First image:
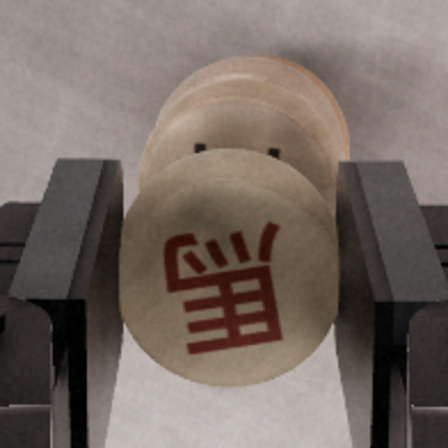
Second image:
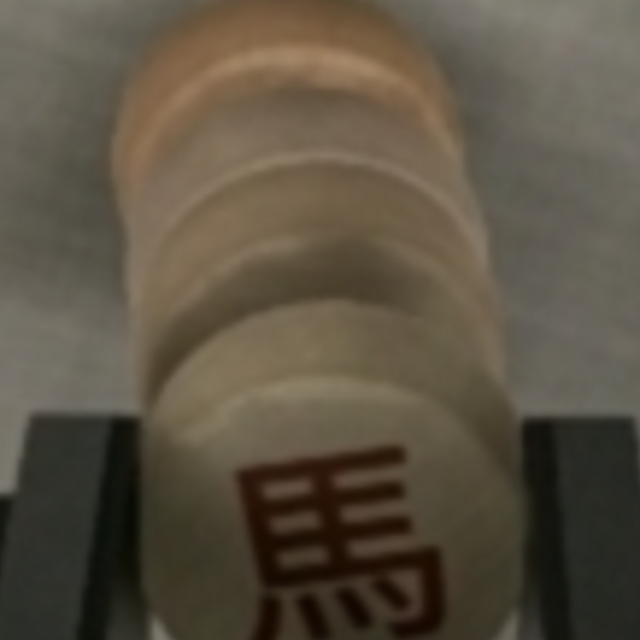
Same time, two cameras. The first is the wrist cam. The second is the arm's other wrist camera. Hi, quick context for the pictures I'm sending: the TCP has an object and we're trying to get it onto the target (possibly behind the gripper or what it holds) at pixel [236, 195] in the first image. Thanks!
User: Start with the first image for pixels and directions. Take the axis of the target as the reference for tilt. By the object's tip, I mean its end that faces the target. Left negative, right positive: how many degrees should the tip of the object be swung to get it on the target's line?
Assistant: 7°
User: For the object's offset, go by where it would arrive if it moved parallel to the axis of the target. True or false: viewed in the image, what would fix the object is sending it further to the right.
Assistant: False
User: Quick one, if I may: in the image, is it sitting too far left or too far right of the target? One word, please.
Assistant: right
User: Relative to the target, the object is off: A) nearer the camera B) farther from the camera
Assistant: B
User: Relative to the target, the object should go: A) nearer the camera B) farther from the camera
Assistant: A
